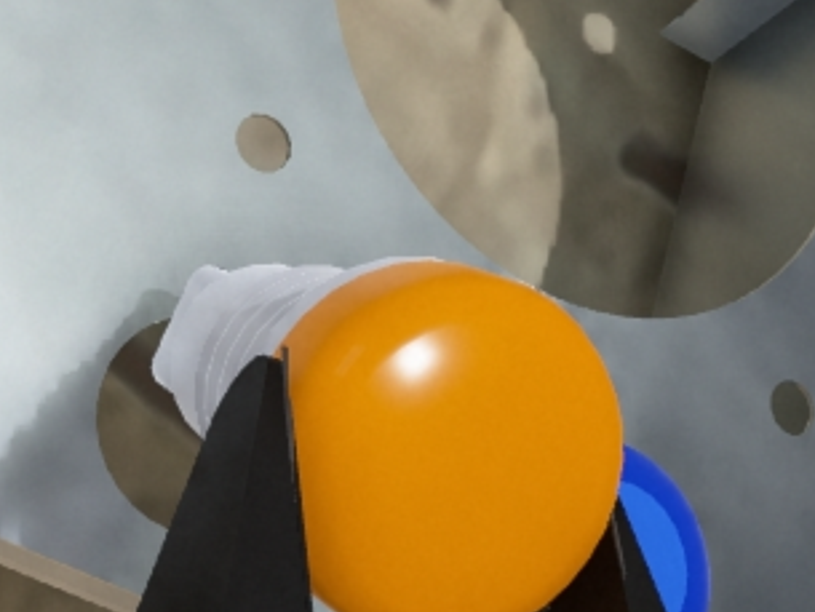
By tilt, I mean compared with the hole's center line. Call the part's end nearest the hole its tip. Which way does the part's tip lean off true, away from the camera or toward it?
Away
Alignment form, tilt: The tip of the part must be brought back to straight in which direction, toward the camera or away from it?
The tip must be brought back 14° toward the camera.
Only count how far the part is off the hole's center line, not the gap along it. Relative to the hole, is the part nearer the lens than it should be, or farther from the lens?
Farther
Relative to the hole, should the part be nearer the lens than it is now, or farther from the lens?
Nearer
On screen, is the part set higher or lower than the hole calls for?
higher
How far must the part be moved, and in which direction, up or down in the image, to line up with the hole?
6.0 mm down
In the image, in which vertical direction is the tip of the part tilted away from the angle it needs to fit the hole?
Up
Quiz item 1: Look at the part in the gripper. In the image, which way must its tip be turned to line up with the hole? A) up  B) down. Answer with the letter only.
B
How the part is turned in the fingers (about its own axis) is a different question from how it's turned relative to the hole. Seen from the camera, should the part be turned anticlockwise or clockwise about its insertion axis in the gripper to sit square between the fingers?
Anticlockwise
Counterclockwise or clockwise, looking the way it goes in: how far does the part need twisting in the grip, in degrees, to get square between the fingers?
counterclockwise, 2 degrees
